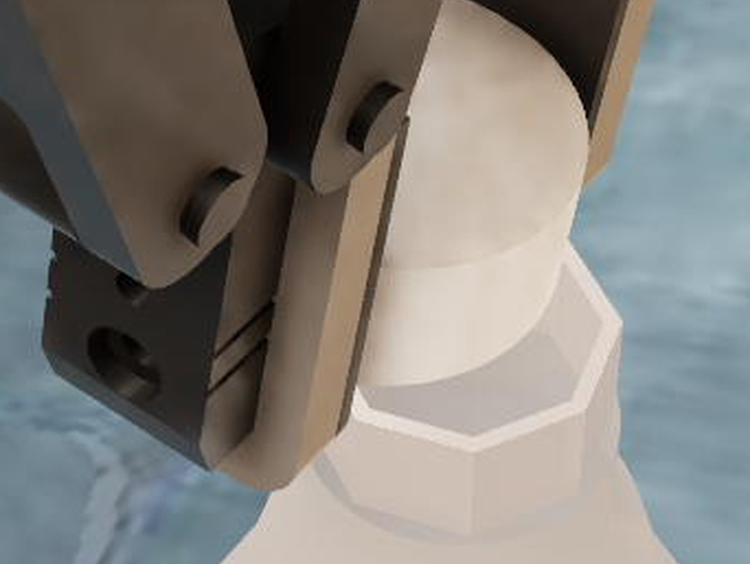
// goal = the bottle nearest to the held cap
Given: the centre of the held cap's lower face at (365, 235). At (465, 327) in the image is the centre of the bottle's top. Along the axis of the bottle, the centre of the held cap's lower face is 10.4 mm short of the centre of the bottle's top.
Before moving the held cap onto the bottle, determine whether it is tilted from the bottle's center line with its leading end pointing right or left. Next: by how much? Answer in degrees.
Left, 7°

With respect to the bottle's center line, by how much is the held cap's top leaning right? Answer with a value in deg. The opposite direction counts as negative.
+7

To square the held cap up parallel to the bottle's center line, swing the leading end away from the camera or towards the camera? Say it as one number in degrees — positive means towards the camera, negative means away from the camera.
-1

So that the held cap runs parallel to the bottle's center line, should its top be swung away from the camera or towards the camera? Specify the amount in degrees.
Towards, 1°

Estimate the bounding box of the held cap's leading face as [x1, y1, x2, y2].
[165, 95, 559, 385]

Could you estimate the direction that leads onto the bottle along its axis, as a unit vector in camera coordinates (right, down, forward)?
[-0.13, 0.71, 0.69]

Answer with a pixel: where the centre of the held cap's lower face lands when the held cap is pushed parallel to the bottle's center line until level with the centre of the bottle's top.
(364, 321)
